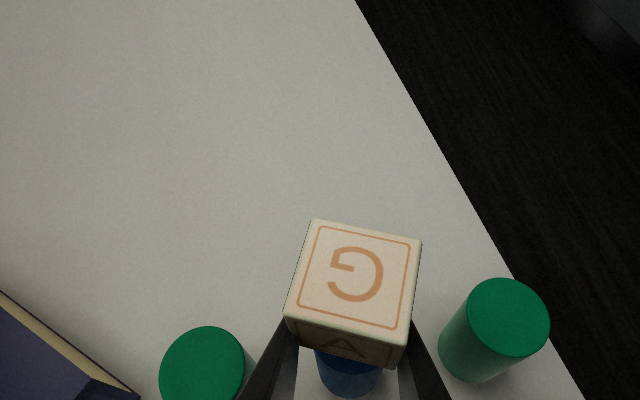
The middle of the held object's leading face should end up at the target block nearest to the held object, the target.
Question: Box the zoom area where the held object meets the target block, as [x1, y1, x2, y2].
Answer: [240, 200, 440, 400]
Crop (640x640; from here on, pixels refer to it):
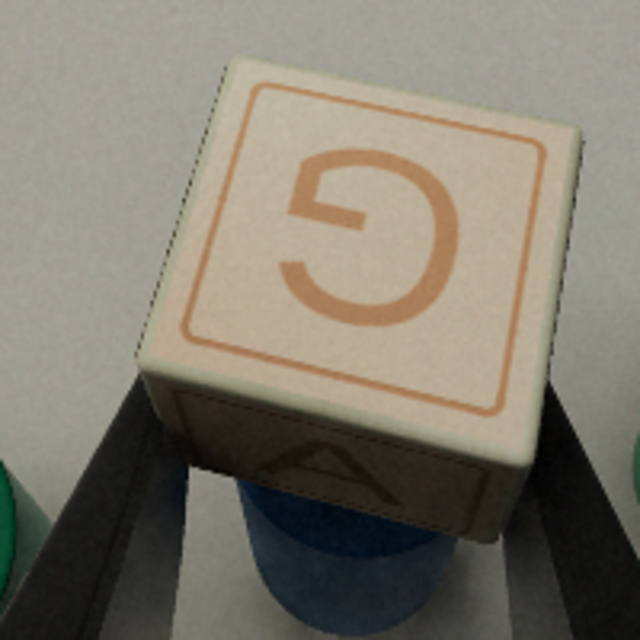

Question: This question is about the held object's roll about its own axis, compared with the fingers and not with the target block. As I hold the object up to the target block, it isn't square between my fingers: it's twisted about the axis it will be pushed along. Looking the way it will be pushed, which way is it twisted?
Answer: Clockwise

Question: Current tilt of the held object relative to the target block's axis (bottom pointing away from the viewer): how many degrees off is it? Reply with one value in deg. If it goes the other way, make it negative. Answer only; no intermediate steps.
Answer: 0

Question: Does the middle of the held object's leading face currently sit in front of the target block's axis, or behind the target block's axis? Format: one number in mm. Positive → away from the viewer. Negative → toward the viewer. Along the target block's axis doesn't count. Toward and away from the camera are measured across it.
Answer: 0.3

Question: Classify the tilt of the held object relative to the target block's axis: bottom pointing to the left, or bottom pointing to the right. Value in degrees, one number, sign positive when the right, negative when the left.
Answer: -1
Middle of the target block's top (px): (359, 412)
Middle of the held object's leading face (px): (363, 357)
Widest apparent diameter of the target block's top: 278 px
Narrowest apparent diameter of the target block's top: 268 px
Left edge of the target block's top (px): (224, 397)
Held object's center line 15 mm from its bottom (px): (370, 303)
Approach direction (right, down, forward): [0.04, 0.52, 0.85]
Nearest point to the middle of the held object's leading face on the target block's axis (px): (364, 360)
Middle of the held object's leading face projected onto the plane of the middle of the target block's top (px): (359, 410)
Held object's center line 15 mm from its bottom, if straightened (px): (368, 304)
